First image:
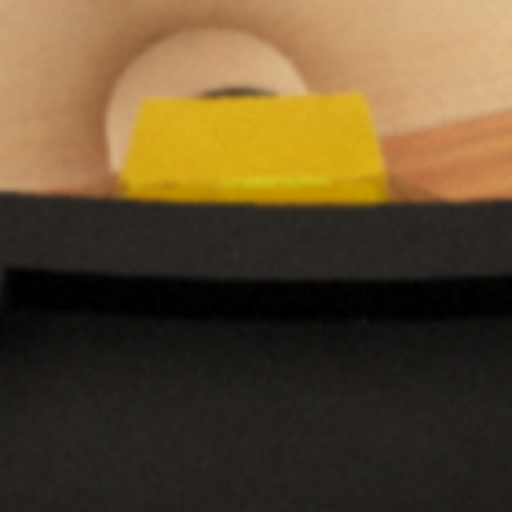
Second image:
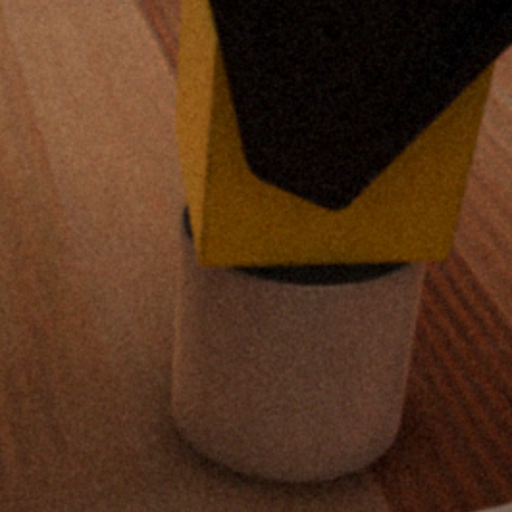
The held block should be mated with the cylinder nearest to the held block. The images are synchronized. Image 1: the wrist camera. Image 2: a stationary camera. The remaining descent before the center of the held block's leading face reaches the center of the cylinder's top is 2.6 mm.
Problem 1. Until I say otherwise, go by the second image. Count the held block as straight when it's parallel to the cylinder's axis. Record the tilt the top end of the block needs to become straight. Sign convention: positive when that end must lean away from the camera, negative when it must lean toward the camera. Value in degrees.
8.6°
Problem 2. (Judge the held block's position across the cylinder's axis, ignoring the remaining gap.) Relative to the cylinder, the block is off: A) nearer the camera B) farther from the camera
B
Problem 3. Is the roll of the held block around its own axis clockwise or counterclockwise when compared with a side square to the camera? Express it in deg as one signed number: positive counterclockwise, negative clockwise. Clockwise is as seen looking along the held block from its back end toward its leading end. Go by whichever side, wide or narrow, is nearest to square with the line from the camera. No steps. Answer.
14.4
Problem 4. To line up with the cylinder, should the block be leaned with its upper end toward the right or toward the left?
Its upper end should be leaned toward the left.
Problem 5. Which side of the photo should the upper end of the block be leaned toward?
The left.
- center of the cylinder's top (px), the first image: [234, 193]
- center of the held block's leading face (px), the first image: [255, 200]
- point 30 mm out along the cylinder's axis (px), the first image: [272, 291]
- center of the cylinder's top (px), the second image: [304, 220]
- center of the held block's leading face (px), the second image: [304, 193]
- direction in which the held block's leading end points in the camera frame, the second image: [-0.04, 0.71, 0.70]
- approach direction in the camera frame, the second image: [-0.03, 0.81, 0.59]
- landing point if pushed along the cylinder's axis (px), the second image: [302, 211]
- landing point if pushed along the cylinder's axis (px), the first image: [252, 193]
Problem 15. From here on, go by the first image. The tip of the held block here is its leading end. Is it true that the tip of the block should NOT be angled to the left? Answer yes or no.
no
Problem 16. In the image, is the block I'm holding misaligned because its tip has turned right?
Yes
